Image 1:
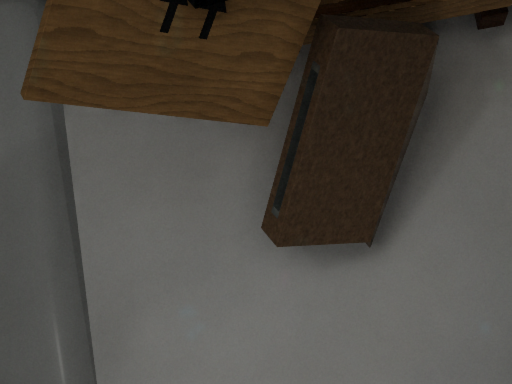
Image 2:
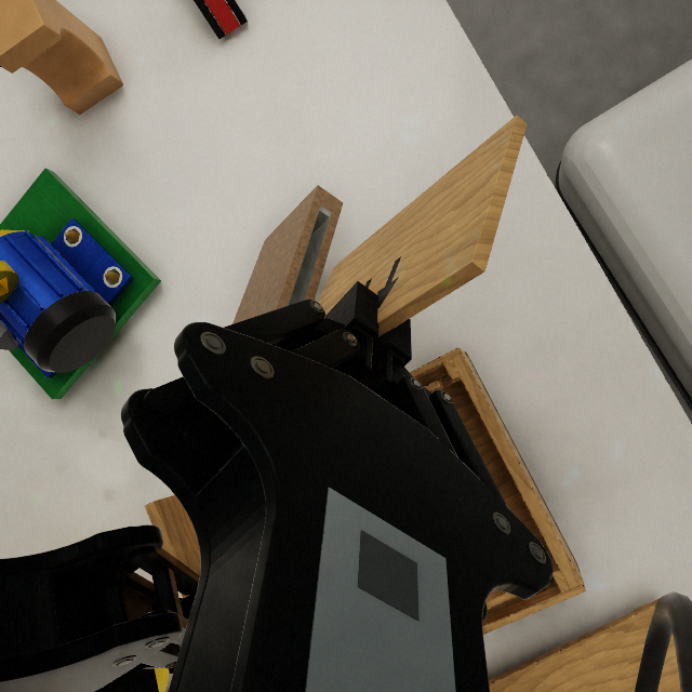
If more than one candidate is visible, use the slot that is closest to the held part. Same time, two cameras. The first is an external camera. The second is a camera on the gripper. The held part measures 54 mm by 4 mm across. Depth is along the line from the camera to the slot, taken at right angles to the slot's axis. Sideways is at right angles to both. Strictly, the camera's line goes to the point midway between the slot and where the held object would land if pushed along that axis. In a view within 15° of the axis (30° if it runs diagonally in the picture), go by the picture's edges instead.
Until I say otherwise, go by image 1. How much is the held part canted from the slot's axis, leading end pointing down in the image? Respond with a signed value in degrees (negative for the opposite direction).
+5
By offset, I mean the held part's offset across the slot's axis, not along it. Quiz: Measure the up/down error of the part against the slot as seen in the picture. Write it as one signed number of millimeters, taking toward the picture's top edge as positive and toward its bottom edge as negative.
+29 mm
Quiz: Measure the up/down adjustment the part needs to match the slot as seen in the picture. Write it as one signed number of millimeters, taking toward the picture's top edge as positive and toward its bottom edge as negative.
-29 mm
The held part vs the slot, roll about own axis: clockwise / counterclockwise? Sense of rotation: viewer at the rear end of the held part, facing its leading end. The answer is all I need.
Clockwise
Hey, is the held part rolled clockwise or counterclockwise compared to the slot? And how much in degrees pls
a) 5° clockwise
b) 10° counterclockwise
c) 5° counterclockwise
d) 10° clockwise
a
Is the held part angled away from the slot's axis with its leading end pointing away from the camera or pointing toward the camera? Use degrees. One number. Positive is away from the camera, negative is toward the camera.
+4
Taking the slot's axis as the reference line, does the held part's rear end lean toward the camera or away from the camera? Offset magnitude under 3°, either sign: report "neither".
Toward
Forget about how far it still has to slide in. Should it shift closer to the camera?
No
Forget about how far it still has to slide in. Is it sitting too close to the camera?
Yes
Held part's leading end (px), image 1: [293, 57]
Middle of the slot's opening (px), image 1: [294, 142]
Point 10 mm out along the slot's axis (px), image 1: [270, 142]
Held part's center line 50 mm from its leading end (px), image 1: [164, 36]
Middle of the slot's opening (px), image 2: [308, 263]
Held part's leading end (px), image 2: [312, 326]
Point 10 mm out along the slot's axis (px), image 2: [324, 249]
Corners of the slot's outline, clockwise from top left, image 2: [319, 210], [329, 217], [296, 323], [284, 316]
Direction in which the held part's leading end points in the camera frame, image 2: [-0.53, 0.34, 0.77]
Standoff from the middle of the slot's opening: 6 mm
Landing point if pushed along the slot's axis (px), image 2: [303, 333]
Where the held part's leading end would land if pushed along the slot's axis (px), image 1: [308, 57]
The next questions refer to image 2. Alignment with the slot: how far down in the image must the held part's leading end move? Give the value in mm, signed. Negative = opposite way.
-17
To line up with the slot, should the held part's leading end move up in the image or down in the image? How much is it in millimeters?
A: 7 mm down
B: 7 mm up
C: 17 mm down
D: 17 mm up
D
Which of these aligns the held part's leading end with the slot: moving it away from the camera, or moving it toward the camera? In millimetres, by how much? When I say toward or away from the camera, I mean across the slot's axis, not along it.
Away, 25 mm
